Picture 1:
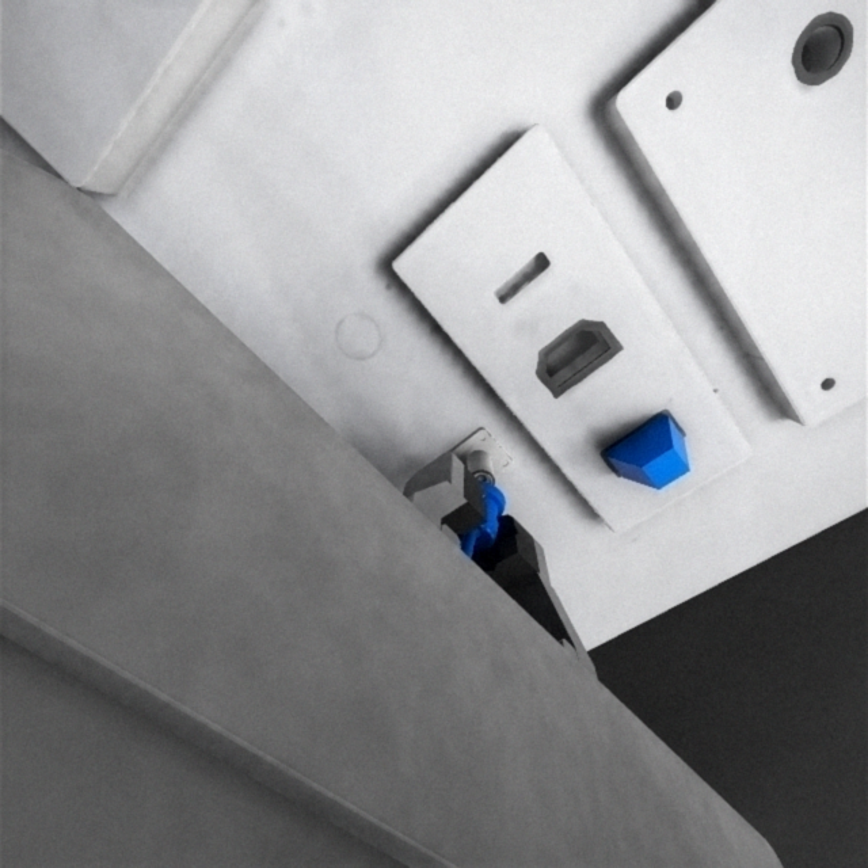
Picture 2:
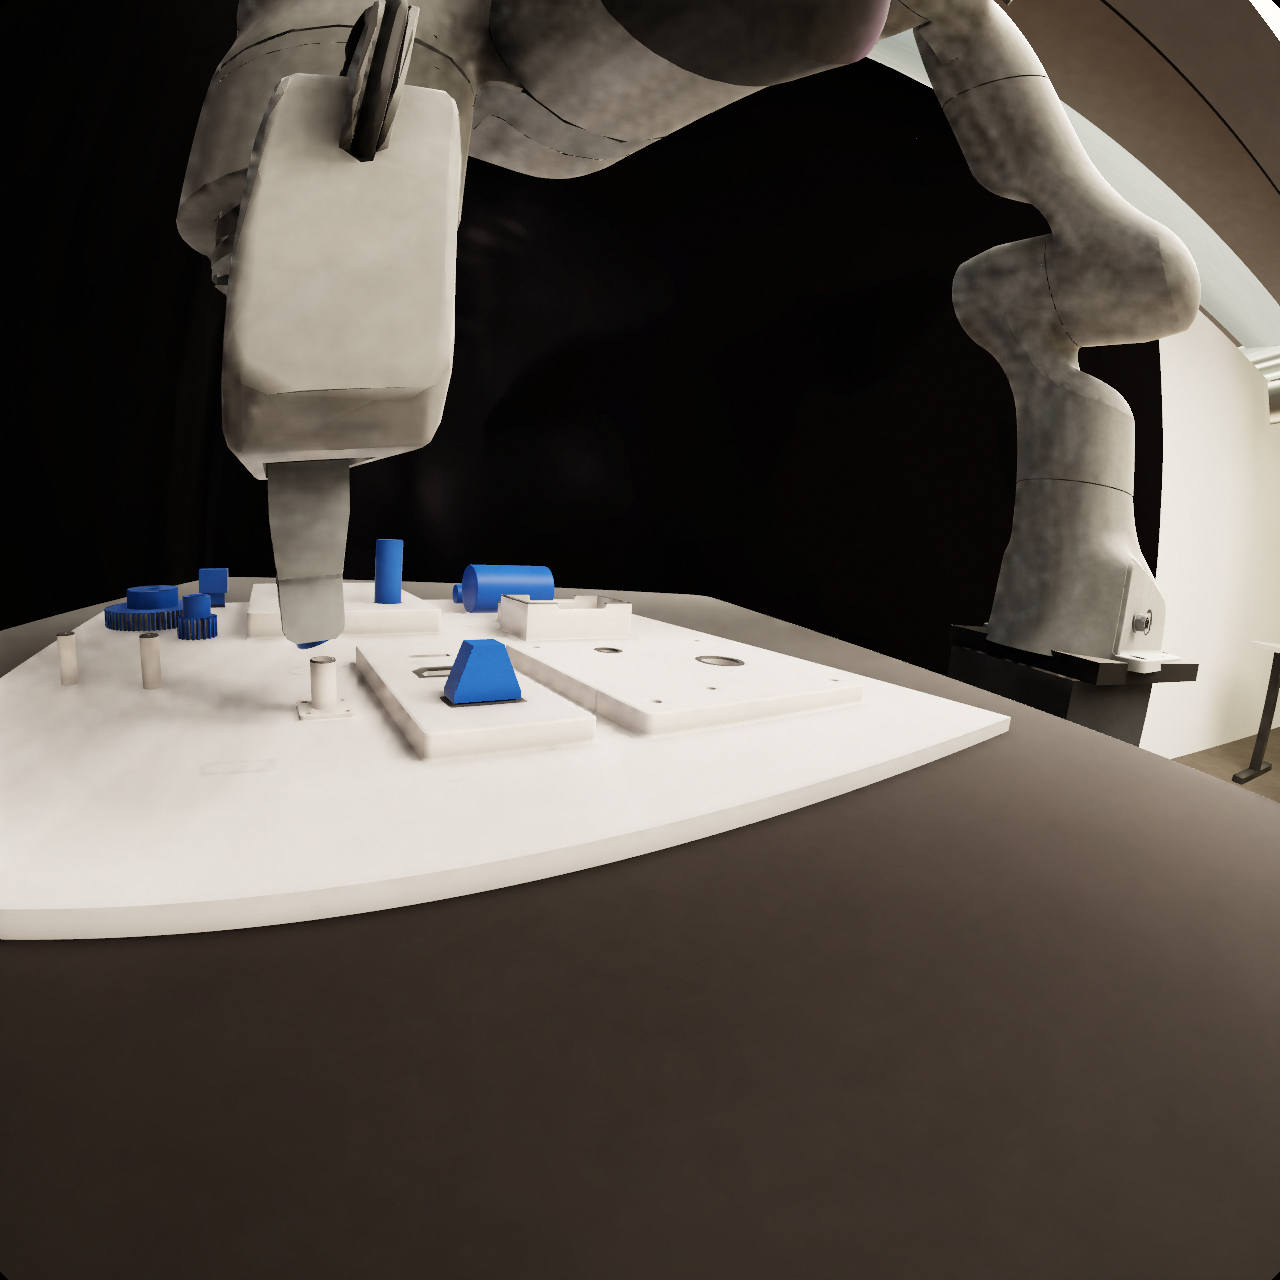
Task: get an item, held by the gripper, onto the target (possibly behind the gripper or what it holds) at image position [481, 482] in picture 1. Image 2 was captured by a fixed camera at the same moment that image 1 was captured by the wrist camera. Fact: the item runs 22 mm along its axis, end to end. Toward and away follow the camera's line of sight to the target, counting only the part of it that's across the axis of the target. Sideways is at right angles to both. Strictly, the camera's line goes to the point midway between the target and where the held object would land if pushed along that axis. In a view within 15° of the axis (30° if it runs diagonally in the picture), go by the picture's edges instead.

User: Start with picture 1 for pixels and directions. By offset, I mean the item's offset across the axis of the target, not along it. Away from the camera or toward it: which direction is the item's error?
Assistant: Away from the camera.
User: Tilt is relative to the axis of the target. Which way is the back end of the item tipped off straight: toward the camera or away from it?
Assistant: The back end is tipped away from the camera.
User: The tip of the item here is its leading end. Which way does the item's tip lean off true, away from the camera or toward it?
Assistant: Toward
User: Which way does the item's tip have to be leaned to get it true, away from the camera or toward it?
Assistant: Away
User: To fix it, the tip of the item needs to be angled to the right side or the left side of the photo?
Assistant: It needs to be angled to the left side.
